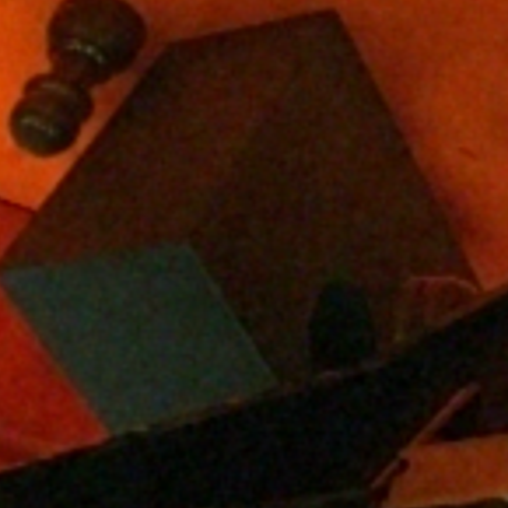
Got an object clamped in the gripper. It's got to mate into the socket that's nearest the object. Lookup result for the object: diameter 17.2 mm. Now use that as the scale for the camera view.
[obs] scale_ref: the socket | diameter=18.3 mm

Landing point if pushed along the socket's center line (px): (342, 346)
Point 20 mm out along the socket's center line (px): (462, 330)

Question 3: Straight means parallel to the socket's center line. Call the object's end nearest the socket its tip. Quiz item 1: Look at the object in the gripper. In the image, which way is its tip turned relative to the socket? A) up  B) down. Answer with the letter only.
A

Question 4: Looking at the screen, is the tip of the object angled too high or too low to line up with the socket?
Too high

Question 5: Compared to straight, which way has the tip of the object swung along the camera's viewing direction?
Toward the camera

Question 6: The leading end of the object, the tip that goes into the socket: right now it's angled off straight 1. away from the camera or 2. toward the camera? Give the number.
2
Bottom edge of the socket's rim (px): (347, 407)
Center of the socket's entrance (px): (343, 342)
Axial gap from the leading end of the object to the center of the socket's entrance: 12.1 mm
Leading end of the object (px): (413, 339)
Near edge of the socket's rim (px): (309, 346)

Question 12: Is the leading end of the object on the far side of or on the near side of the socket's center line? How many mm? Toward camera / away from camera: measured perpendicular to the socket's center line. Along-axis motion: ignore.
0.3 mm to the near side
